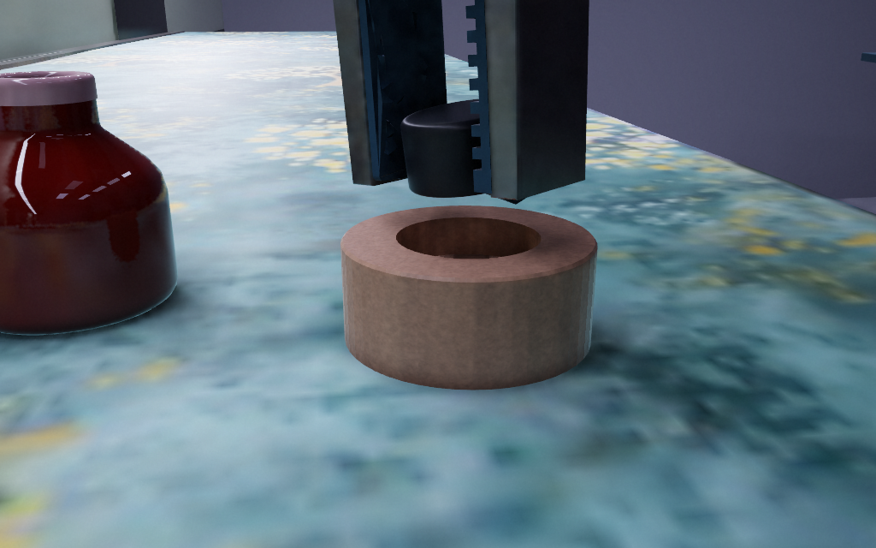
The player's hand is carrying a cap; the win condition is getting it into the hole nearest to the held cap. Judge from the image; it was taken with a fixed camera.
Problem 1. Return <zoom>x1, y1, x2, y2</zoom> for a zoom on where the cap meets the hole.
<zoom>320, 30, 620, 330</zoom>
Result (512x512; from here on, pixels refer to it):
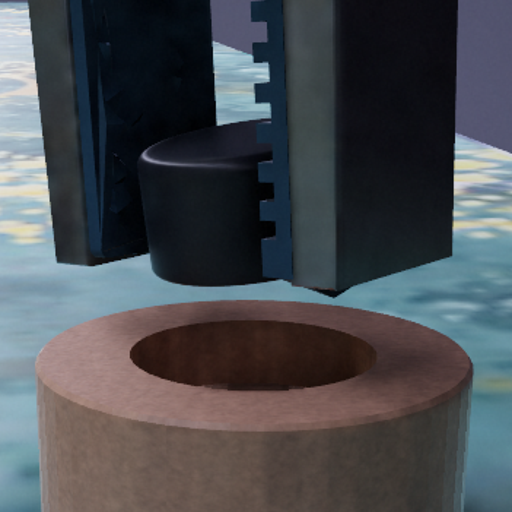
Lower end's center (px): (258, 253)
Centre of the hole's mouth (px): (253, 352)
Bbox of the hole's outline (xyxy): [129, 320, 377, 390]
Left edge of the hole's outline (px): (129, 351)
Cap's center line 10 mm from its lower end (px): (246, 171)
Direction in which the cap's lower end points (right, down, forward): [0.15, 0.92, 0.37]
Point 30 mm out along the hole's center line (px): (256, 90)
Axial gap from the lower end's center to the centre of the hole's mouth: 1.0 cm
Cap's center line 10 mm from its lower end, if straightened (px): (259, 169)
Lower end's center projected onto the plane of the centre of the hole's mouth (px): (257, 335)
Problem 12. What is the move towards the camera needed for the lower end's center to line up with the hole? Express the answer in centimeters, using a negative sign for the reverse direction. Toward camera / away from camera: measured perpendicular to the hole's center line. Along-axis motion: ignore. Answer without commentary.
0.7
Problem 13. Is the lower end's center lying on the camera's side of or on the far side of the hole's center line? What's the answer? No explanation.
Far side
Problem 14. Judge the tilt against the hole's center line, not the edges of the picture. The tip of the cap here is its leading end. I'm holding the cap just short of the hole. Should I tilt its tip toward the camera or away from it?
Toward the camera.
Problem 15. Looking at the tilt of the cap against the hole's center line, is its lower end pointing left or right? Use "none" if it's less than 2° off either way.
Right
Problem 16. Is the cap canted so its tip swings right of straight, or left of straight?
Right
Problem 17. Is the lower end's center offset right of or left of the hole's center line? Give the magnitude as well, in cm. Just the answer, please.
0.0 cm
